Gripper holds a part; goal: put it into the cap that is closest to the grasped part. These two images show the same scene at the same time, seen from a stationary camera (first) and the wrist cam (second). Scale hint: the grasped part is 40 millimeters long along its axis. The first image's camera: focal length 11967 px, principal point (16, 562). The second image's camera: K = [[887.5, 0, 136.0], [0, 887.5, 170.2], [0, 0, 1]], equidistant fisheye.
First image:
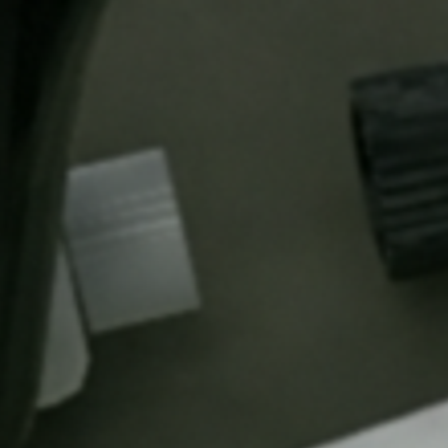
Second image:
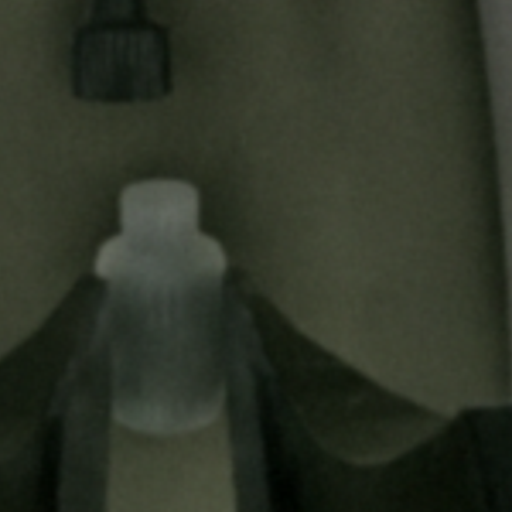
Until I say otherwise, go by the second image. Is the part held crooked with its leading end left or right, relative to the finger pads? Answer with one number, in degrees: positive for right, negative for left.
1
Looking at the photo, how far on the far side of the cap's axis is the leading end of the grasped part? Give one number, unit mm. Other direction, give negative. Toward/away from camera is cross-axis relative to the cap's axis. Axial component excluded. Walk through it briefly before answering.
The second image: leading end at (158, 193), cap at (122, 94)
The first image: leading end at (180, 227), cap at (368, 181)
Let g be the gap along the axis, d the offset away from the second image's camera, and s the offset to the right in the second image
s ≈ 5.1 mm
In the second image it looks 15.7 mm out along the axis: 0.98 g - 0.18 d = 15.7
In the first image it looks 0.5 mm across the axis (down is positive): 0.6 d + 0.8 s = 0.5
Solving: g = 14.9 mm, d = -6.0 mm
Final answer: -6.0
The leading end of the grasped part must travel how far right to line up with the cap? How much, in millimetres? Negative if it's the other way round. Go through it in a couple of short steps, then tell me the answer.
Leading end at (158, 193), cap at (122, 94)
Gap along the axis ≈ 14.8 mm
Pushed straight in, it lands at (155, 99)
Its miss has a component of 32.7 px right
Scale that way ≈ 6.43 px/mm
Offset = 32.7 / 6.43 = 5.1 mm
Final answer: -5.1
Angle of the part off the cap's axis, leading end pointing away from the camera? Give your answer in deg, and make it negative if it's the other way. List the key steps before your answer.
Leading end at (158, 193)
30 mm back along its center line: (163, 357)
If it were straight, that would be at (164, 363)
The difference has a component of 5.9 px away from the camera
At about 2.72 px/mm, that's 5.9 / 2.72 = 2.2 mm
Its back end leans asin(2.2 / 30) = 4° that way, so its leading end points towards the camera
Final answer: -4
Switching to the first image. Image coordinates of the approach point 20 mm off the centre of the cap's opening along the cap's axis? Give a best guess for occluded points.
(104, 235)
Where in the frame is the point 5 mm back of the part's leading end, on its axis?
(114, 243)
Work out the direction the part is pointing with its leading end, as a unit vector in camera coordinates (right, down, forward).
[0.97, -0.24, -0.02]
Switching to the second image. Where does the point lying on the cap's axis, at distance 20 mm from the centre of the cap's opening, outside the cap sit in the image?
(128, 214)
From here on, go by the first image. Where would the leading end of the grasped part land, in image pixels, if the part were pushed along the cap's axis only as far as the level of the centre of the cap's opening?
(378, 187)
